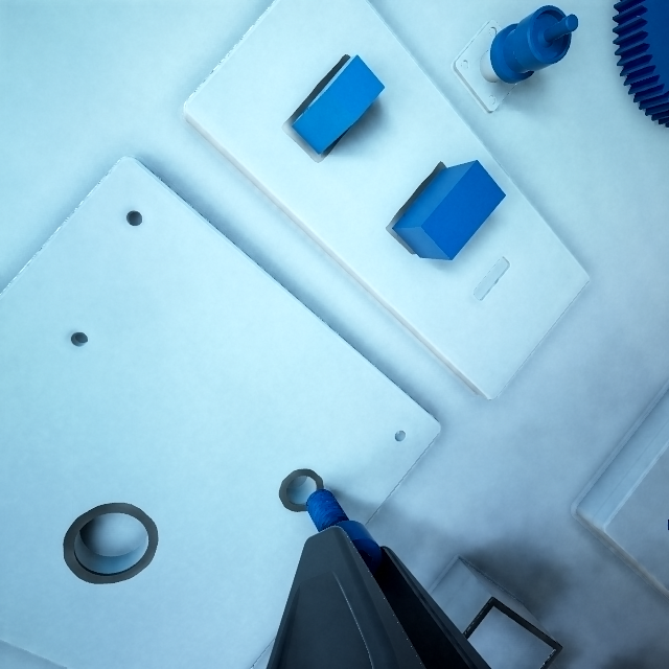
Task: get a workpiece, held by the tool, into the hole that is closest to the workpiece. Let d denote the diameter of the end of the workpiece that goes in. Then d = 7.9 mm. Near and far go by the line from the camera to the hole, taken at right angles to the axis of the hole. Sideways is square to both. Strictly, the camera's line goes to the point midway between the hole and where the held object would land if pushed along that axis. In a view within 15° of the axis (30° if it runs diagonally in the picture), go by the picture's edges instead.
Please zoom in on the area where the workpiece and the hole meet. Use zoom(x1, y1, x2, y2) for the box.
zoom(270, 440, 380, 550)
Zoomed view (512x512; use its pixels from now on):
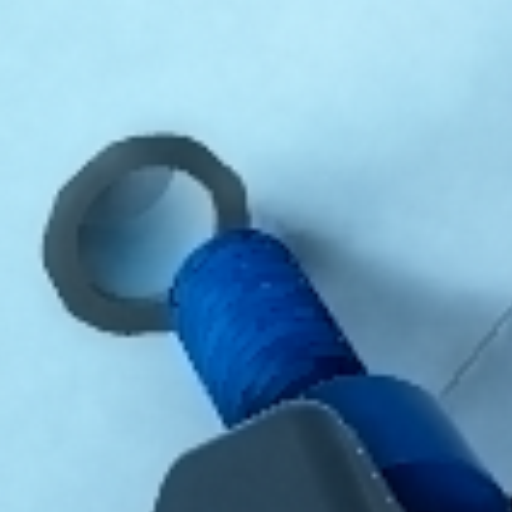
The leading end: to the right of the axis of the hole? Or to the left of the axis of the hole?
Right
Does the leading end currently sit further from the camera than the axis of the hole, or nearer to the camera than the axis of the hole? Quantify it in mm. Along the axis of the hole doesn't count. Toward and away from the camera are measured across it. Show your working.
Leading end at (231,288), hole at (147,236)
Gap along the axis ≈ 4.8 mm
Pushed straight in, it lands at (209,248)
Its miss has a component of 41.8 px further from the camera
Scale that way ≈ 14.71 px/mm
Offset = 41.8 / 14.71 = 2.8 mm
=> 2.8 mm further
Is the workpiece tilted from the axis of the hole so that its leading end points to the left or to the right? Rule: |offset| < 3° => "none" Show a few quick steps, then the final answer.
Leading end at (231,288)
10 mm back along its center line: (284,379)
If it were straight, that would be at (281,382)
The difference has a component of 3.9 px to the right
At about 18.82 px/mm, that's 3.9 / 18.82 = 0.2 mm
Its tail end leans asin(0.2 / 10) = 1° that way, so its leading end points to the left
=> none
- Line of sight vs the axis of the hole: 31°
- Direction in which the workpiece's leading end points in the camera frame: [-0.32, -0.17, 0.93]
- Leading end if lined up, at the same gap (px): (167,276)
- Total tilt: 1°
